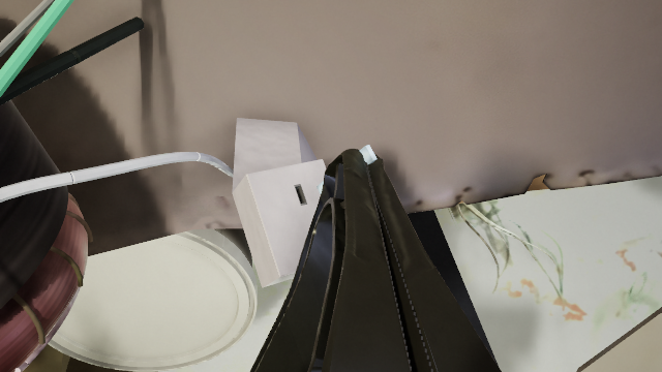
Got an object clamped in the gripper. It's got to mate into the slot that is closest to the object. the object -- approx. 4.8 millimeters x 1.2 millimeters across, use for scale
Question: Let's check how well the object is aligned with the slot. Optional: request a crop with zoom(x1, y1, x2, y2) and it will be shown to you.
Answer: zoom(250, 140, 360, 250)
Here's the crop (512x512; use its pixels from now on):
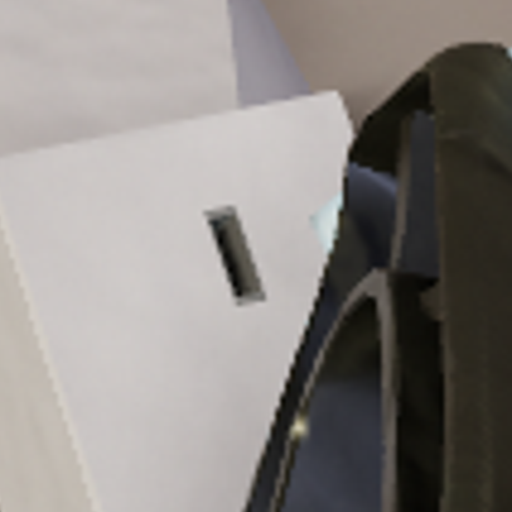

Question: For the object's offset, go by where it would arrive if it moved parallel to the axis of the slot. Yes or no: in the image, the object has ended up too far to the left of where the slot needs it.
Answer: No

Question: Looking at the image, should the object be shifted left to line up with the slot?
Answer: Yes

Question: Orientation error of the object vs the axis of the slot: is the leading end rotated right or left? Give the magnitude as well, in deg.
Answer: Hard to tell from this view: probably between 25.0° left and 7.0° right. A closer look or another angle would help.
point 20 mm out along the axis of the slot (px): [360, 141]
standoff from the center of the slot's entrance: 3 mm

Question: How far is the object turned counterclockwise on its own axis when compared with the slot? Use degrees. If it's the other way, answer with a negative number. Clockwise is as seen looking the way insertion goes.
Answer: +7.0

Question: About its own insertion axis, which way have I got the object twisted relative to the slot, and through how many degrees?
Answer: Counterclockwise, through 7.0 degrees.
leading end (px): [331, 248]
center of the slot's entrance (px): [235, 255]

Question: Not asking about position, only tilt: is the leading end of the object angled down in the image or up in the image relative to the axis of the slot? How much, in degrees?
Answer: Hard to tell from this view: probably between 13.0° up and 19.0° down. A closer look or another angle would help.
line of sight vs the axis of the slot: 28.7°
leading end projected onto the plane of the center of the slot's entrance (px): [315, 262]
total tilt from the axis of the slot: 0.3°
